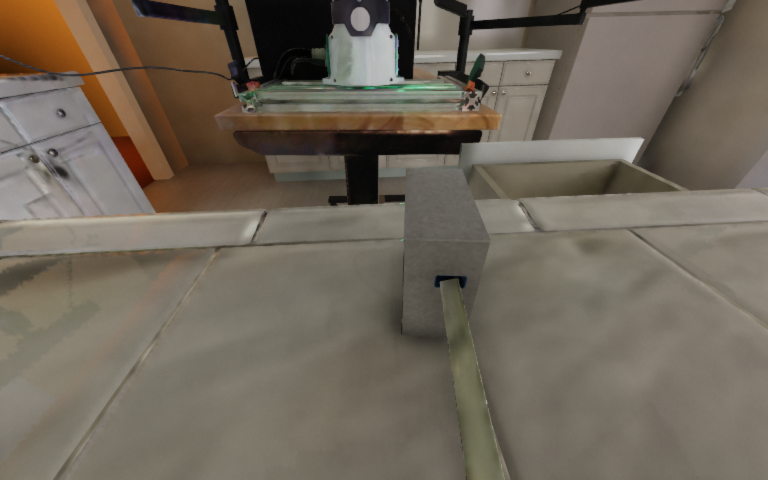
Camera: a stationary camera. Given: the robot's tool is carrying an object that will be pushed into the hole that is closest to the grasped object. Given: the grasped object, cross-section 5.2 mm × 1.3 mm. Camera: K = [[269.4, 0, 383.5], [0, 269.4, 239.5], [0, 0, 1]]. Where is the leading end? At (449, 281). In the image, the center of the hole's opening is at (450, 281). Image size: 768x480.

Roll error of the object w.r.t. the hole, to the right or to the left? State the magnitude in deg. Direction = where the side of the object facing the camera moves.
Left, 18 degrees
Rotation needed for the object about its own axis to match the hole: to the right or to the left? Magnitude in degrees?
Right, 18 degrees
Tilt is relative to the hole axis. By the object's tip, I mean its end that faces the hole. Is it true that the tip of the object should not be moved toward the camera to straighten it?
No
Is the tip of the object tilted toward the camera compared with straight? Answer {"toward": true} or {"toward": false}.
{"toward": false}
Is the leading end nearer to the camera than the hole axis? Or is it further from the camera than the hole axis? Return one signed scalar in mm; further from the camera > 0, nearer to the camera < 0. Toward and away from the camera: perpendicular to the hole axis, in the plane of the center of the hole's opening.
-3.7
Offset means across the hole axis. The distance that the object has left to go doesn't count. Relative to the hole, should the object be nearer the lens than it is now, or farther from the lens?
Farther
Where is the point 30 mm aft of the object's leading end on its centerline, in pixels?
(468, 386)
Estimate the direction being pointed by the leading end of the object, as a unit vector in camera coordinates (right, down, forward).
[0.09, -0.51, 0.85]
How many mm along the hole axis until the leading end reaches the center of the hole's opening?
3.3 mm
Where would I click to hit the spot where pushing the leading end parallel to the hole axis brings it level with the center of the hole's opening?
(447, 273)
